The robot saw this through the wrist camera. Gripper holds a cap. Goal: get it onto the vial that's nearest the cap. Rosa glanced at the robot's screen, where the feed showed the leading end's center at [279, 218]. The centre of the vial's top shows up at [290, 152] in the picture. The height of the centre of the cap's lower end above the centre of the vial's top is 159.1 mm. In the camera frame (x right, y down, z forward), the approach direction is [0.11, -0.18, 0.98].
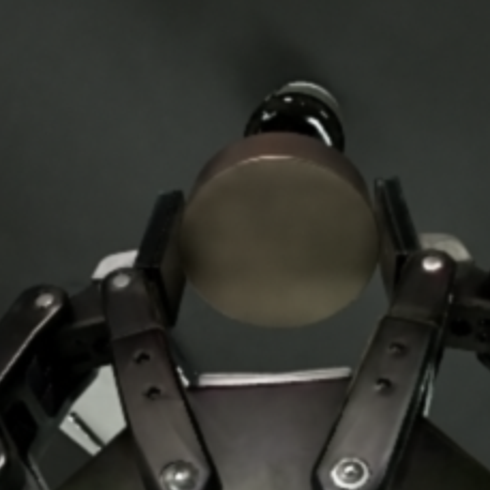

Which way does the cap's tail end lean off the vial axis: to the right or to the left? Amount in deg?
right, 4°

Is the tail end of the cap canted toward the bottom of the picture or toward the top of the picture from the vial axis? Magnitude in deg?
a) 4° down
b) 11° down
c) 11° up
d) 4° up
b

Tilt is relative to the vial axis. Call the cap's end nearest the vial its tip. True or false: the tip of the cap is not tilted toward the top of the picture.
False

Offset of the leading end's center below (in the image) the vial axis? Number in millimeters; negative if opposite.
-13.9

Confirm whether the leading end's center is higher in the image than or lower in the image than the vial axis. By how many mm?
higher, 13.9 mm
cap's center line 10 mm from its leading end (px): [279, 235]
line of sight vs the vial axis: 13°
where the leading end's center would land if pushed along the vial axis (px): [306, 129]
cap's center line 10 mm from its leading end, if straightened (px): [276, 229]
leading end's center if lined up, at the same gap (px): [248, 260]
